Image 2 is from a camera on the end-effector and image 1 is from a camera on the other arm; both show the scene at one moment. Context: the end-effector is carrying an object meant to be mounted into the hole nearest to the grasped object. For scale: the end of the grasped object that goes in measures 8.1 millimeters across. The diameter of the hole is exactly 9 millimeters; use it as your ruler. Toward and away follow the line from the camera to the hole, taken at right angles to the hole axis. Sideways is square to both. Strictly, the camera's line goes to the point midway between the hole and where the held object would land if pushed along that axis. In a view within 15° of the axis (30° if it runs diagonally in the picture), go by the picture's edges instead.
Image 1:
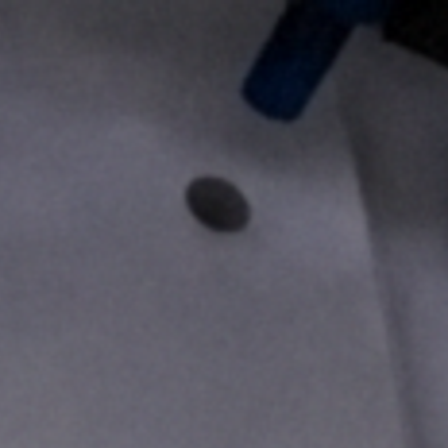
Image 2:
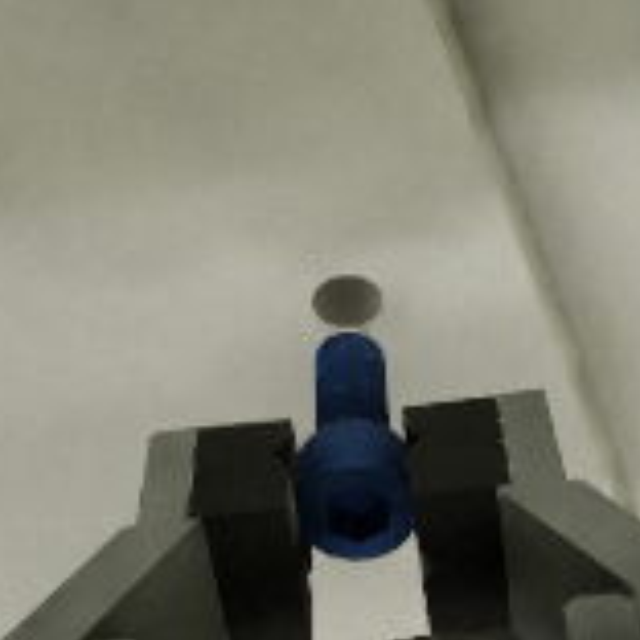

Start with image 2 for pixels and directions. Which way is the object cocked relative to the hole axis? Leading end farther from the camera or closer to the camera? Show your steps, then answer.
If it were straight, the object would be seen about 46° from end-on
It's seen about 34° from end-on
Its tail end leans 46 - 34 = 12° closer to the camera, so its leading end points farther from the camera
Answer: farther

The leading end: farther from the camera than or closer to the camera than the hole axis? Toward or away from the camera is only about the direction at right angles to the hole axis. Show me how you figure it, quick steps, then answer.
Image 2: leading end at (349, 358), hole at (347, 302)
Image 1: leading end at (270, 101), hole at (218, 203)
Let g be the gap along the axis, d the offset away from image 2's camera, and s the offset to the right in image 2
s ≈ 0.0 mm
In image 2 it looks 6.5 mm out along the axis: 0.7 g + 0.72 d = 6.5
In image 1 it looks 15.7 mm out along the axis: 0.64 g - 0.73 d + 0.23 s = 15.7
Solving: g = 16.5 mm, d = -7.0 mm
Answer: closer
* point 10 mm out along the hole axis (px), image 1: (245, 165)
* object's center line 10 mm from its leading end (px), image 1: (302, 47)
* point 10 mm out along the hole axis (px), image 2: (349, 359)
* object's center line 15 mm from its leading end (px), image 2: (353, 436)
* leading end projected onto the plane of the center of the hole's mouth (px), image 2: (346, 262)
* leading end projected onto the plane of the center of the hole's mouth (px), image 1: (225, 166)
